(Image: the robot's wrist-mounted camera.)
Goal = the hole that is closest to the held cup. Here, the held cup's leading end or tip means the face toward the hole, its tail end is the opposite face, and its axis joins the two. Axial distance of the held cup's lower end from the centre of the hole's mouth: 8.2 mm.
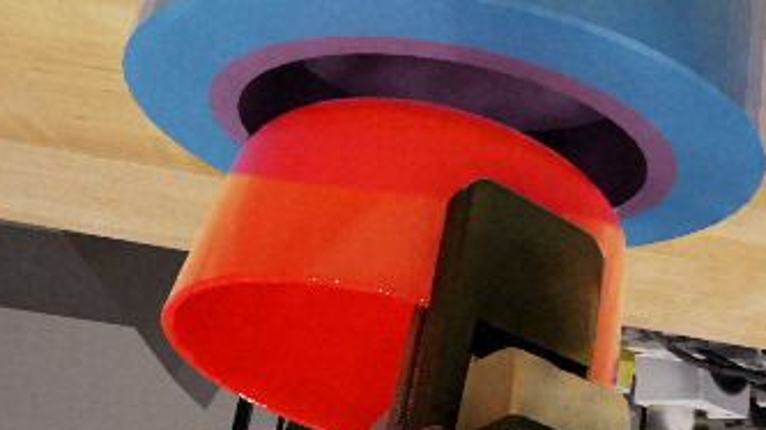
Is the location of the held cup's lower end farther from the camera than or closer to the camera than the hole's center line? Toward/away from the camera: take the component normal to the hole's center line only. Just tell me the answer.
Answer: farther
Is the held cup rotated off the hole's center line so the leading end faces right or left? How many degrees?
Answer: right, 4°
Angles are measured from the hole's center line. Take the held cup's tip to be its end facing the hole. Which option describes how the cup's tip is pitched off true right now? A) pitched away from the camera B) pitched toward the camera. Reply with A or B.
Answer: A
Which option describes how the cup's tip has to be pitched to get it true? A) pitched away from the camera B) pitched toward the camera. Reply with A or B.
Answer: B
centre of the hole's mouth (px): (442,153)
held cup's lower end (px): (435,202)
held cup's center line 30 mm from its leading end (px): (393,358)
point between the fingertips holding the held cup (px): (514,231)
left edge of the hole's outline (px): (239,116)
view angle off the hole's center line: 68°
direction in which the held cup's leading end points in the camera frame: [0.20, -0.84, 0.50]
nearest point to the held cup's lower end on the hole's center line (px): (434,196)
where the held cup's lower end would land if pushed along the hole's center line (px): (442,159)
